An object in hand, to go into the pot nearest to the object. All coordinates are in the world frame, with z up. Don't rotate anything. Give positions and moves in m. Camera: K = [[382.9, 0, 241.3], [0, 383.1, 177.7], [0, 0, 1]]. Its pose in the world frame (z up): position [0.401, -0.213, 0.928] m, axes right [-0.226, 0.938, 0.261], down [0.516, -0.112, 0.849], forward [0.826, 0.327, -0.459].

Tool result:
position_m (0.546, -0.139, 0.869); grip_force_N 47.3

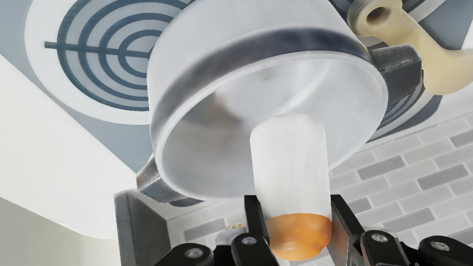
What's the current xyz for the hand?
(0.546, -0.139, 0.869)
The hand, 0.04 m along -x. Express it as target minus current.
(-0.040, 0.000, 0.000)
